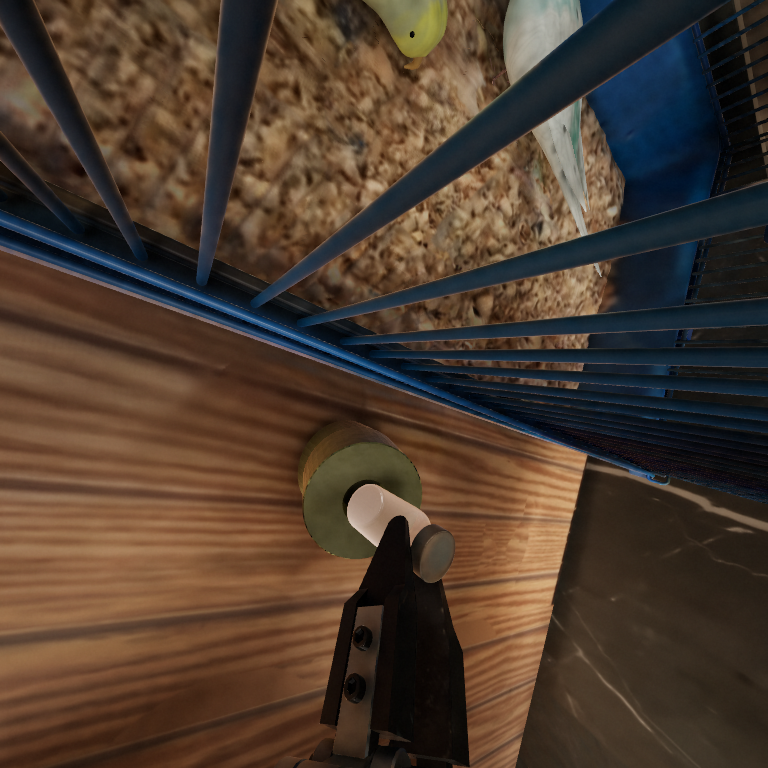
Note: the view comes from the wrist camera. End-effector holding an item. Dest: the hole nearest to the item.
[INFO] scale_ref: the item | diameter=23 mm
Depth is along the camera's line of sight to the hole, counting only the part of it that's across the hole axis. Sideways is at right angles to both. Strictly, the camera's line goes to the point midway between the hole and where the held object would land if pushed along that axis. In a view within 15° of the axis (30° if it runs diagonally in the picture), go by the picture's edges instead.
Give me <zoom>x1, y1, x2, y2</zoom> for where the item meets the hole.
<zoom>300, 470, 470, 640</zoom>
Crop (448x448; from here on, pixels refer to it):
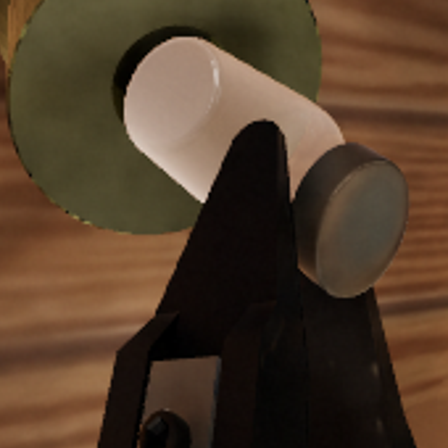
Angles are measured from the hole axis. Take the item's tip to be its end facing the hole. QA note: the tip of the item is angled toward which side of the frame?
Left
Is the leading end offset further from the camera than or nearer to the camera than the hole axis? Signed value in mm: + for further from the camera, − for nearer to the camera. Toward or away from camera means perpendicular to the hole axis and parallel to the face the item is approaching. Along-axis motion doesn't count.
-2
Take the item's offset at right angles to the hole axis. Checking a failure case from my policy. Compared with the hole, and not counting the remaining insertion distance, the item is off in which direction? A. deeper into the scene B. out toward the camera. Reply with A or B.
B
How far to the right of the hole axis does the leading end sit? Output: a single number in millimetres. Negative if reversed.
-1
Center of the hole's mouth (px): [172, 84]
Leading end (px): [171, 92]
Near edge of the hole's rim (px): [151, 31]
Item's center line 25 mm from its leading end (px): [251, 148]
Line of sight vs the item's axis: 41°
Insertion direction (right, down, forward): [-0.25, -0.10, 0.96]
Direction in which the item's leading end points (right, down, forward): [-0.59, -0.06, 0.80]
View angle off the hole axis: 29°
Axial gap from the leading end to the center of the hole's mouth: 6 mm
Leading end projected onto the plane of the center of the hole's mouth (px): [166, 78]
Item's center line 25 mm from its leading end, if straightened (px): [200, 165]
